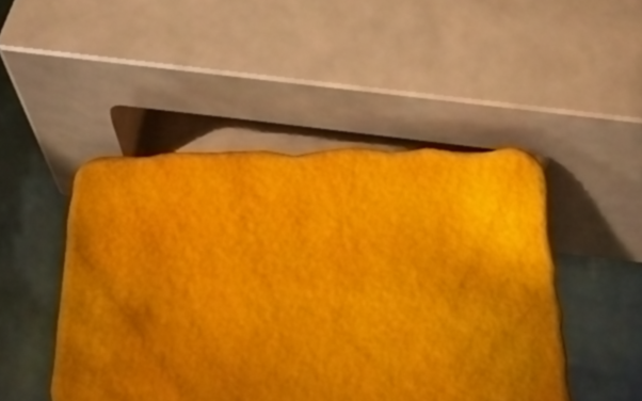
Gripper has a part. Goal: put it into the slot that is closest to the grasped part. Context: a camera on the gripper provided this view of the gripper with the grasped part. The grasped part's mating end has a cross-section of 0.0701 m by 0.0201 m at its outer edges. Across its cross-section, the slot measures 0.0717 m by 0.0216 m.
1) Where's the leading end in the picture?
(310, 166)

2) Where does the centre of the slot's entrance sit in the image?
(325, 165)

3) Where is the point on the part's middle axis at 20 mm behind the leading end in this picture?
(312, 292)

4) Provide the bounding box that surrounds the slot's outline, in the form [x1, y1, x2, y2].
[106, 103, 552, 220]

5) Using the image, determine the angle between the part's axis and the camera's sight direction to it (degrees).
69.2

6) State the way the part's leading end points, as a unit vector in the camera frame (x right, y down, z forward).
[-0.03, -0.93, 0.36]

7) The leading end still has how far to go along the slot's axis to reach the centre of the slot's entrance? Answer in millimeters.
6 mm

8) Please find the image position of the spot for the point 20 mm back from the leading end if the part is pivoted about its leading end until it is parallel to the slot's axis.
(293, 282)

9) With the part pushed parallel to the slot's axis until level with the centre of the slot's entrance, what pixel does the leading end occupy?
(315, 134)

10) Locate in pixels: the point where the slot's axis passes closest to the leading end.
(321, 197)

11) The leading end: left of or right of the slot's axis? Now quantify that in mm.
2 mm left

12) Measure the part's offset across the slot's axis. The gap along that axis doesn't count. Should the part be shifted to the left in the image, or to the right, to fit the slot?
It should be shifted to the right.

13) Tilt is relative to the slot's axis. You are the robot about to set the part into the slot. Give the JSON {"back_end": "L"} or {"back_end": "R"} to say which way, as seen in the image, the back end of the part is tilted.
{"back_end": "R"}

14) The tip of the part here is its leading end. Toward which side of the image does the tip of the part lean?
Left

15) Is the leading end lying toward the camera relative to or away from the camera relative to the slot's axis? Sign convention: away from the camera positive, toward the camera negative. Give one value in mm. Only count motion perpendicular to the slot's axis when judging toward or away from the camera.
-9

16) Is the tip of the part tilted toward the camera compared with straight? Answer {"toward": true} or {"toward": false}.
{"toward": true}

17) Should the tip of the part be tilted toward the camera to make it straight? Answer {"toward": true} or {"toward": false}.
{"toward": false}
